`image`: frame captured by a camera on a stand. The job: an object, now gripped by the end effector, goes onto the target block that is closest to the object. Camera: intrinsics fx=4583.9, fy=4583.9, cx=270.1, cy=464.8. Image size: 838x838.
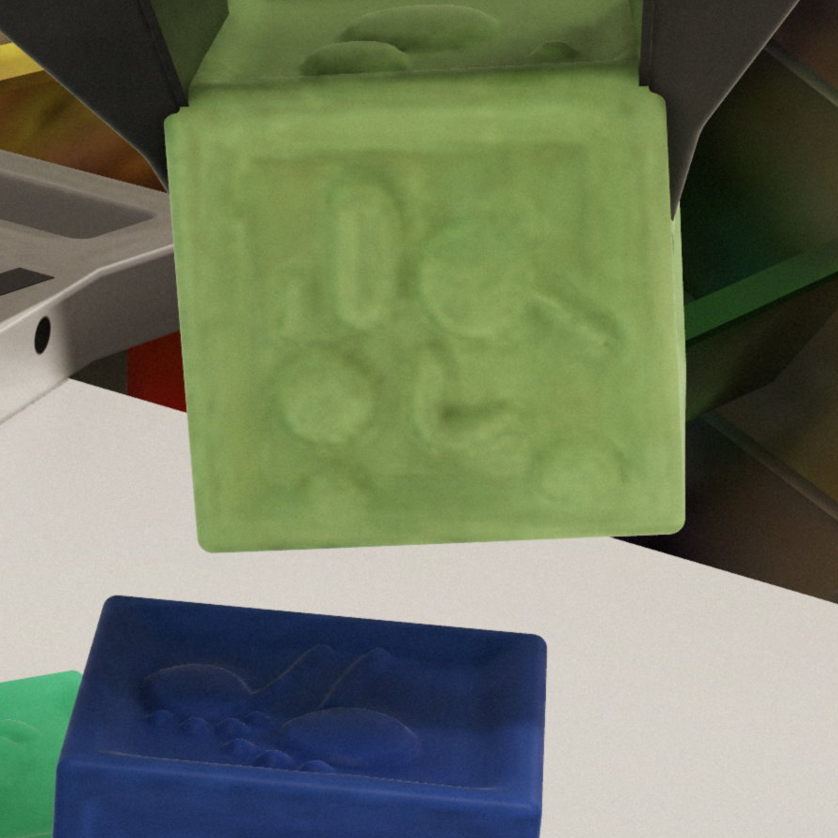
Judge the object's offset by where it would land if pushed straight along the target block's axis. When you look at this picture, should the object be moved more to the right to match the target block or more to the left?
left
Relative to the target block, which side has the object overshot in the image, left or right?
Right
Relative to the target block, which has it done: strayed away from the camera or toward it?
away
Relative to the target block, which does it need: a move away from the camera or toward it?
toward
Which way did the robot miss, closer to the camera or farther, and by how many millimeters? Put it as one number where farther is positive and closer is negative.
+14.1 mm
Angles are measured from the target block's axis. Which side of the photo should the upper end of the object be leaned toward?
The right.
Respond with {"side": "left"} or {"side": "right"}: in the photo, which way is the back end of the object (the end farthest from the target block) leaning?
{"side": "left"}
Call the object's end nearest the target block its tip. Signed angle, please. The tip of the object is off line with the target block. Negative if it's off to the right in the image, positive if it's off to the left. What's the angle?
-8°
